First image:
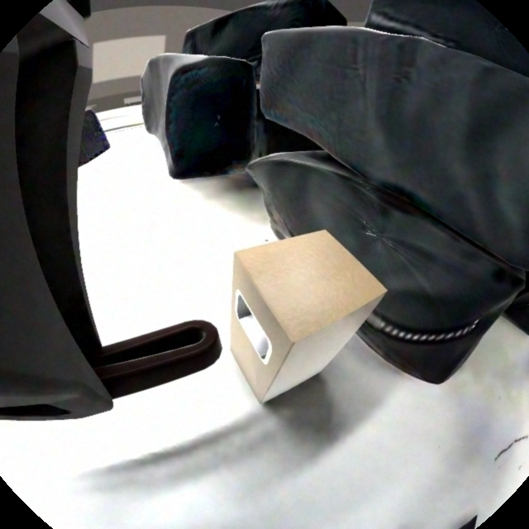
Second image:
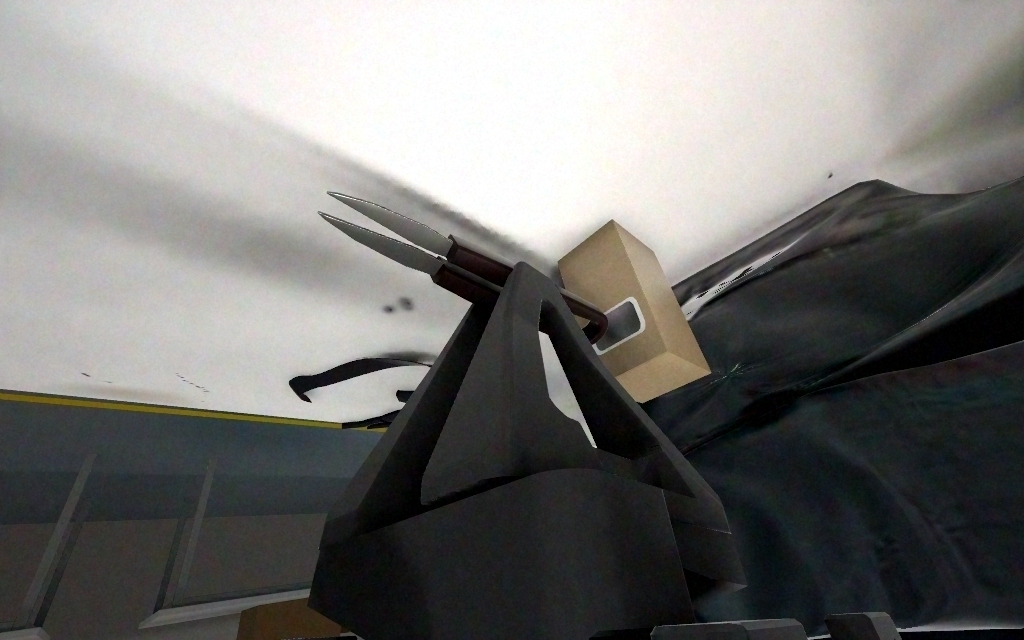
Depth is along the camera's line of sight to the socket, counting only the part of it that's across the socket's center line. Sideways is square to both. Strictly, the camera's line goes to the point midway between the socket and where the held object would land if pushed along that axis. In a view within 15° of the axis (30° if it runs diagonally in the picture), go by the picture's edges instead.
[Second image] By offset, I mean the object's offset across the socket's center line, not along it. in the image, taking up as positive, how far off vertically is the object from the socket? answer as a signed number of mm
-5 mm
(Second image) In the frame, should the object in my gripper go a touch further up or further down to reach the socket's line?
up
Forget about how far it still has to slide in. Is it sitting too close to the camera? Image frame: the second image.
Yes
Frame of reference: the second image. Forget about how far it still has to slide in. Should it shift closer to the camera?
No
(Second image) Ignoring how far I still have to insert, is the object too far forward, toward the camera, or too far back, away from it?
It's too far forward.
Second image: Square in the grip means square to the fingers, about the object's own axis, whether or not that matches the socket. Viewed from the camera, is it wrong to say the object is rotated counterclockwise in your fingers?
No
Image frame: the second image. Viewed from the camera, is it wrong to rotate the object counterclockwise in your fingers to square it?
Yes
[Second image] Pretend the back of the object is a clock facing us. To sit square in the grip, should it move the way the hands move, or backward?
It should move the way the hands move, 24°.
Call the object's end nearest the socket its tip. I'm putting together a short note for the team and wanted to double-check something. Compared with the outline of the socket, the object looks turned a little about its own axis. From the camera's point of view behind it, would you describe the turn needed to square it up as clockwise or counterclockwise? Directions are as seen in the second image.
Clockwise
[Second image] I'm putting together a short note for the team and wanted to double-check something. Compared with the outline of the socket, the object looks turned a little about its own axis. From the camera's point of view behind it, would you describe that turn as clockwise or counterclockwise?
Counterclockwise
